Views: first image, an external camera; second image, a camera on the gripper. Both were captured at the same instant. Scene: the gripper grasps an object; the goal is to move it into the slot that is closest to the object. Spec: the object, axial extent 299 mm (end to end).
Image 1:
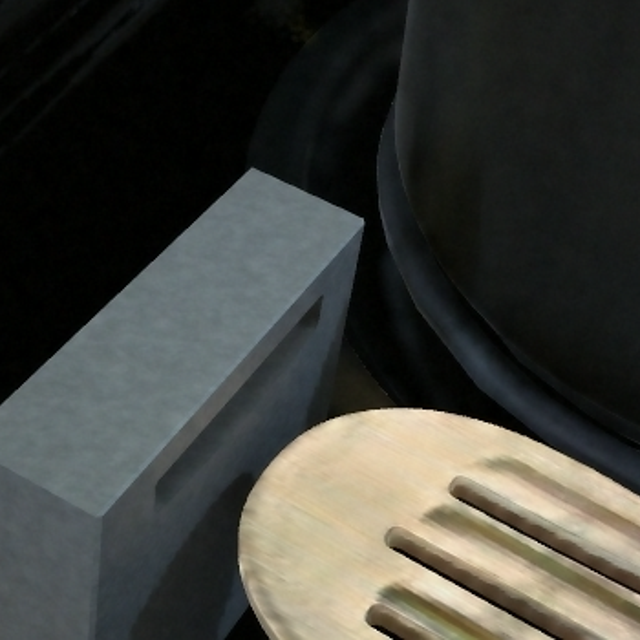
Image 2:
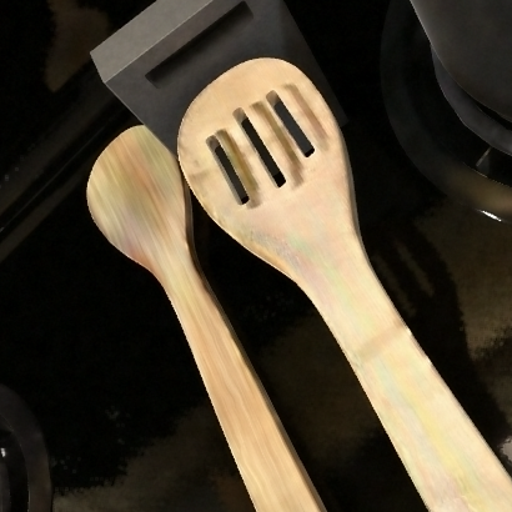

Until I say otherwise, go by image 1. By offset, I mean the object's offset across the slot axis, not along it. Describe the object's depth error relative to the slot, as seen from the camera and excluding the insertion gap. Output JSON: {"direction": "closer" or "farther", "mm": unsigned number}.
{"direction": "farther", "mm": 8.0}
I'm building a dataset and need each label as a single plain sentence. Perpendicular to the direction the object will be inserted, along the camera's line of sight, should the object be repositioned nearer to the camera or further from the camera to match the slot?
It should be repositioned nearer to the camera.
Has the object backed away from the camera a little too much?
Yes
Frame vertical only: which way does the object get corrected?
Toward the top
